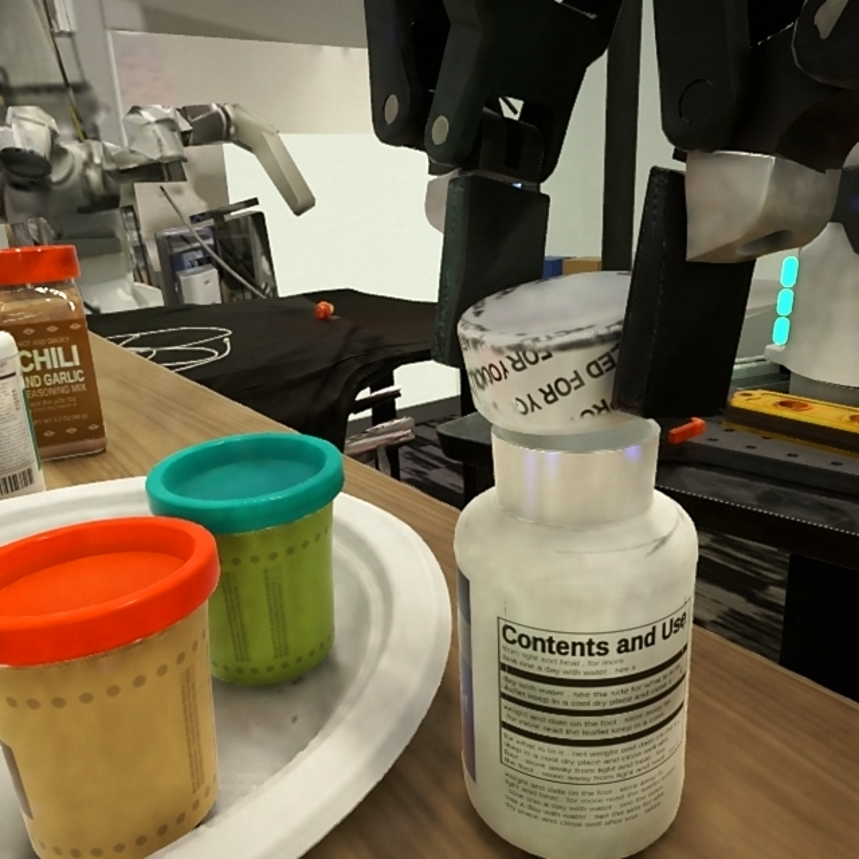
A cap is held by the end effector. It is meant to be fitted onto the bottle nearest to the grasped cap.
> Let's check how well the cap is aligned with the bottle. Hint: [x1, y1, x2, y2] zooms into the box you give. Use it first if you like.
[420, 220, 720, 520]
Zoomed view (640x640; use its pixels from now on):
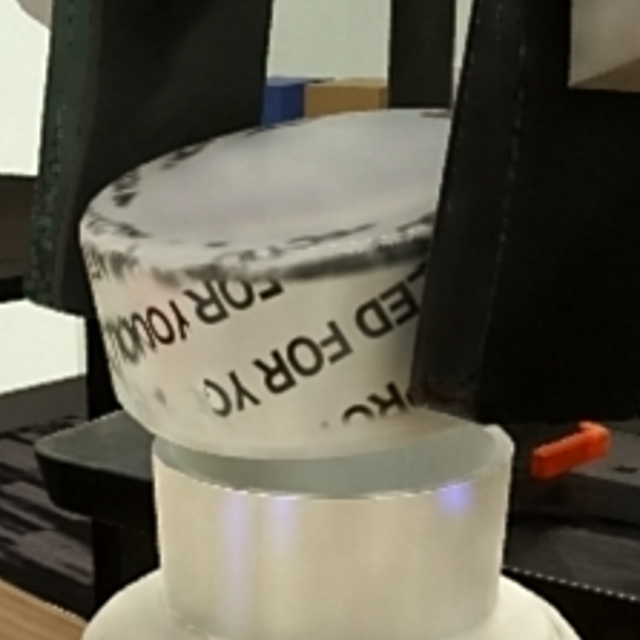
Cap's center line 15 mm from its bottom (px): (313, 204)
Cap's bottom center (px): (335, 367)
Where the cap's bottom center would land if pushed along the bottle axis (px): (334, 433)
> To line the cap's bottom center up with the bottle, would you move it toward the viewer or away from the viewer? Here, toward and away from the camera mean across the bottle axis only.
Toward
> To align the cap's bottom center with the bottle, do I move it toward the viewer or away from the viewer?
Toward
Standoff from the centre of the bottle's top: 6.1 mm
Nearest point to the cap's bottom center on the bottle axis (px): (329, 373)
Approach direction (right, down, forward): [0.05, 0.95, 0.30]
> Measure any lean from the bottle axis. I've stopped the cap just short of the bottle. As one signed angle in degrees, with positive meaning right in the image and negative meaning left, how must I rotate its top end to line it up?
7°
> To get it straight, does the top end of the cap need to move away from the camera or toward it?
Away
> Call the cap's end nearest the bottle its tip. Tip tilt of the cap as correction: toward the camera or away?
As correction, the tip should be tilted 9° toward the camera.
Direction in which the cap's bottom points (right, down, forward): [0.20, 0.89, 0.42]
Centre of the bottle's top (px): (328, 440)
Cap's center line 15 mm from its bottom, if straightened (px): (336, 195)
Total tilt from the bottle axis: 12 degrees
